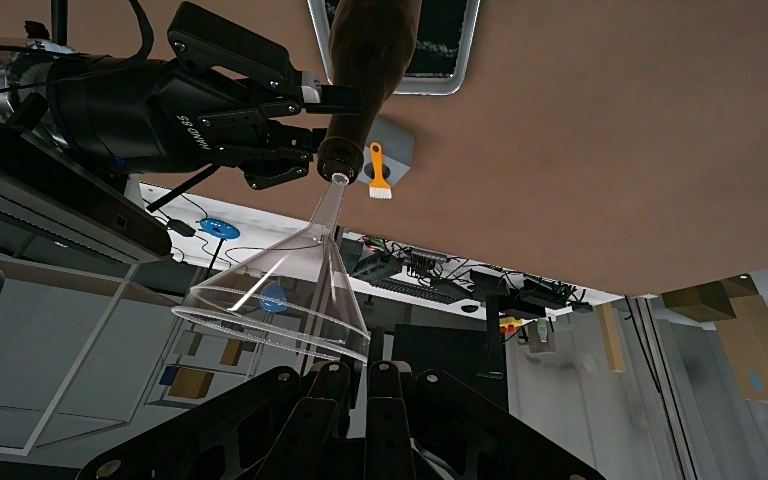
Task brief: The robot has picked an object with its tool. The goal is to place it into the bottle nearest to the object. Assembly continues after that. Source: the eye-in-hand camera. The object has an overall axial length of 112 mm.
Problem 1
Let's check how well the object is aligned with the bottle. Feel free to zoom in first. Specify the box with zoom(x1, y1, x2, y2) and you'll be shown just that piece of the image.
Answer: zoom(290, 150, 390, 250)
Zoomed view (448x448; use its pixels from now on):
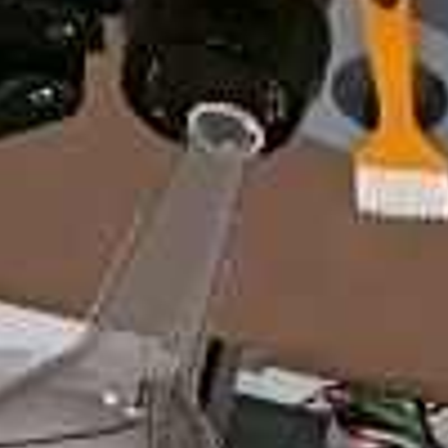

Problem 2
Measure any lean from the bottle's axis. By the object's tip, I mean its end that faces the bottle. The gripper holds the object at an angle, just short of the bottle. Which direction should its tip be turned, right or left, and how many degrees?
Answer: Left, 5 degrees

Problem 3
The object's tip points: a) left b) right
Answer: b

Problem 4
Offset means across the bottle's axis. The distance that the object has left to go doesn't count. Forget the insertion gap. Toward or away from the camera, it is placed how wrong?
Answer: Too far away from the camera

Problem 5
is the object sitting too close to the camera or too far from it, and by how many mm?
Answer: too far from the camera, 2.5 mm
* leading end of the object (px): [227, 127]
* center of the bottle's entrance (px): [209, 102]
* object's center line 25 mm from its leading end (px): [177, 255]
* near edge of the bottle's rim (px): [220, 61]
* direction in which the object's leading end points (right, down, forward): [0.22, -0.86, 0.46]
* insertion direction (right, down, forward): [0.14, -0.88, 0.45]
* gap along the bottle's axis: 0.17 cm
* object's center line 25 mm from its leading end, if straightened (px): [191, 260]
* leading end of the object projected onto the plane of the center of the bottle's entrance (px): [229, 118]
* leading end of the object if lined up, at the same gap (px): [207, 110]
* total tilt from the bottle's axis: 5°
